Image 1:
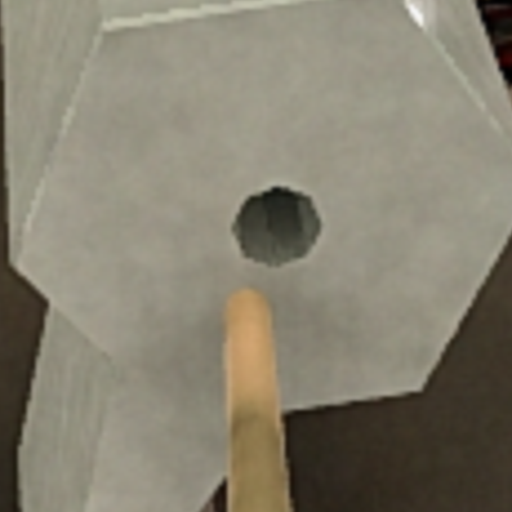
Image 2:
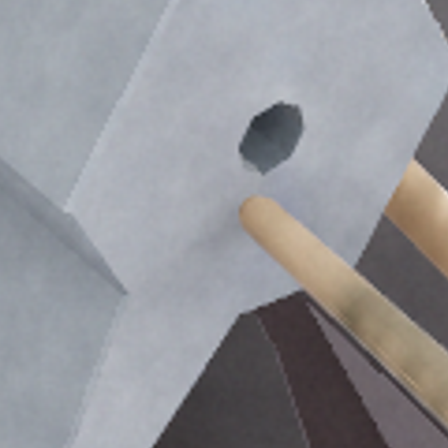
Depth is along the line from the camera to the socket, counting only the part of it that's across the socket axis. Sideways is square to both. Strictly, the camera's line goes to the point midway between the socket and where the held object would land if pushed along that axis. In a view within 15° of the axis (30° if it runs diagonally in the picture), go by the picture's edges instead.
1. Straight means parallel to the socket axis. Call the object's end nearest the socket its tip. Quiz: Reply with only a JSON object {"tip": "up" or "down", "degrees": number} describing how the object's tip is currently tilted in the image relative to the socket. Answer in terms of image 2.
{"tip": "up", "degrees": 2}
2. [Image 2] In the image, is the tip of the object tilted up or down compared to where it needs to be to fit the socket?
up
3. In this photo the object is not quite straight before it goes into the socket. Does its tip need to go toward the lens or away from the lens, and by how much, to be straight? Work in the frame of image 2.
Toward the lens, 3°
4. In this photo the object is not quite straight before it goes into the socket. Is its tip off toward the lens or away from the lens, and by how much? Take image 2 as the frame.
Away from the lens, 3°
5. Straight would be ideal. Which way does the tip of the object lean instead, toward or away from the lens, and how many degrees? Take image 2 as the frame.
Away from the lens, 3°
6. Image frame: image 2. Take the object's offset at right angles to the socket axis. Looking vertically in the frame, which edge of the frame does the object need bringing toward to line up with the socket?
The top edge
